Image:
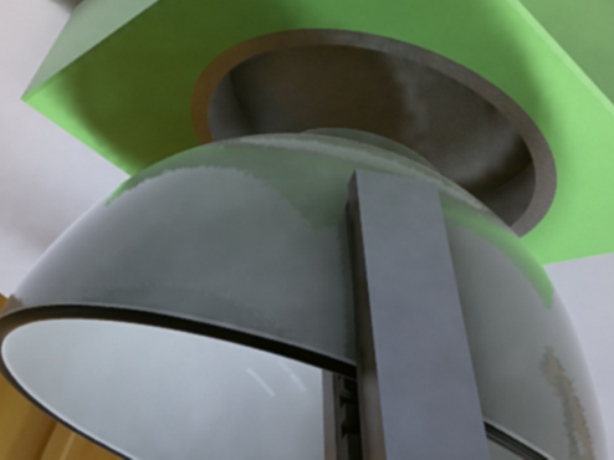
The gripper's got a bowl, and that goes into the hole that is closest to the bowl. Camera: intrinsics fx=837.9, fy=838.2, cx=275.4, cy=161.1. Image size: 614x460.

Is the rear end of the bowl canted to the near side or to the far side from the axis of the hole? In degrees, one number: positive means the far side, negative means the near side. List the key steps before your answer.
If it were straight, the bowl would be seen about 58° from end-on
It's seen about 58° from end-on
Its rear end leans 58 - 58 = 0°
=> 0
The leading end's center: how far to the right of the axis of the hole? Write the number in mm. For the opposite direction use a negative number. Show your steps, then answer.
Leading end at (359, 183), hole at (364, 161)
Gap along the axis ≈ 6.0 mm
Pushed straight in, it lands at (366, 162)
Its miss has a component of 2.5 px right
Scale that way ≈ 4.44 px/mm
Offset = 2.5 / 4.44 = 0.6 mm
=> 0.6
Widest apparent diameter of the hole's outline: 337 px
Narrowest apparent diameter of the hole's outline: 189 px
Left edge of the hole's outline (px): (207, 114)
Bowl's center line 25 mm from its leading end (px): (330, 281)
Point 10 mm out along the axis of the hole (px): (353, 197)
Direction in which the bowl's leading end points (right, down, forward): [0.29, -0.80, 0.53]
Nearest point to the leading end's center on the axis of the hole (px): (357, 182)
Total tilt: 0°
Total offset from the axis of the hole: 0.6 mm
